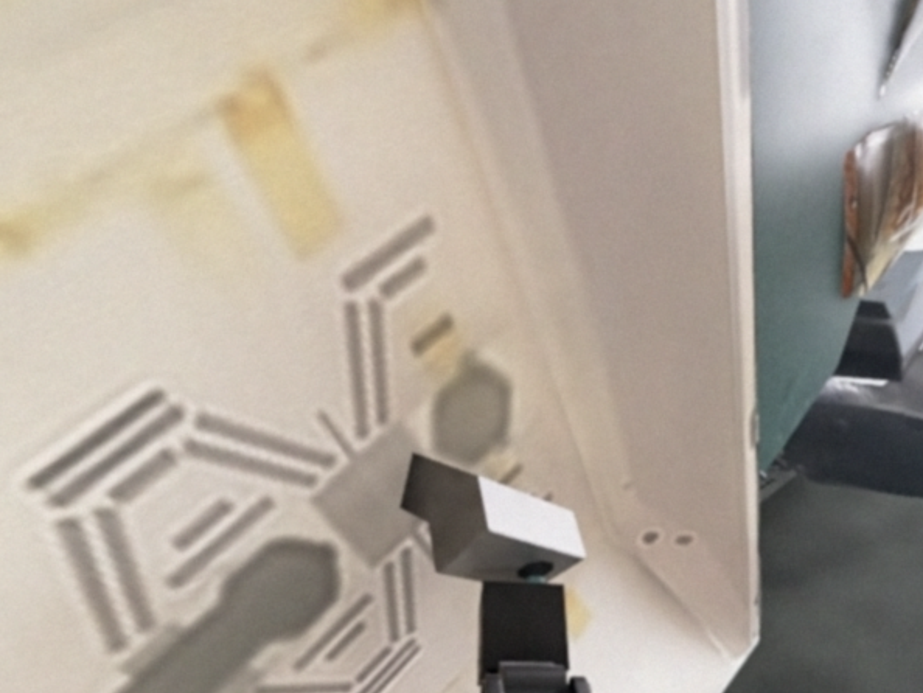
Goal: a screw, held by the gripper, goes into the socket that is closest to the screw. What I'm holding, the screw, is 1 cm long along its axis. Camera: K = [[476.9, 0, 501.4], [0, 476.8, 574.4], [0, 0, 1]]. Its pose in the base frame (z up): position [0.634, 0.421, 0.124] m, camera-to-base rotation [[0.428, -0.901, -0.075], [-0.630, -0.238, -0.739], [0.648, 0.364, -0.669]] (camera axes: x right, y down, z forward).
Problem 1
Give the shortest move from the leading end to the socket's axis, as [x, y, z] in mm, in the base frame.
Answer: [0.0, -0.4, 0.0]
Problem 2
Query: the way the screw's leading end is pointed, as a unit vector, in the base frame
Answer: [0.85, -0.11, -0.52]
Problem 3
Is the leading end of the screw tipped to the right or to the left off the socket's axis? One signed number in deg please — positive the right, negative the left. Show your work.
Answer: Leading end at [536, 578]
10 mm back along its center line: [533, 618]
If it were straight, that would be at [545, 616]
The difference has a component of 12.1 px to the left
At about 4.33 px/mm, that's 12.1 / 4.33 = 2.8 mm
Its rear end leans asin(2.8 / 10) = 16° that way, so its leading end points to the right
Answer: 16
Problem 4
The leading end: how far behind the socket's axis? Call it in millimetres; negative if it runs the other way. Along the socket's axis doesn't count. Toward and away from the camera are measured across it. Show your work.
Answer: Leading end at [536, 578], socket at [535, 570]
Gap along the axis ≈ 2.2 mm
Pushed straight in, it lands at [534, 570]
Its miss has a component of 0.6 px toward the viewer
Scale that way ≈ 1.78 px/mm
Offset = 0.6 / 1.78 = 0.3 mm
Answer: -0.3
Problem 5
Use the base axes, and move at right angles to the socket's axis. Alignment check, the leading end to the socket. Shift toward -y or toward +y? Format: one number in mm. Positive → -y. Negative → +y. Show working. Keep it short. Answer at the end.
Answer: Move to the right ≈ 0.2 mm, along [0.63, -0.51, 0.59]
Move away from the viewer ≈ 0.4 mm, along [-0.37, -0.86, -0.35]
y: 0.2 × -0.51 + 0.4 × -0.86 = -0.4 mm
Answer: 0.4
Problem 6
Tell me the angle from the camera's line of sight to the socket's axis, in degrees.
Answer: 65°
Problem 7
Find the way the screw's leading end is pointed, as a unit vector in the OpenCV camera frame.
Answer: [0.09, -0.93, 0.37]
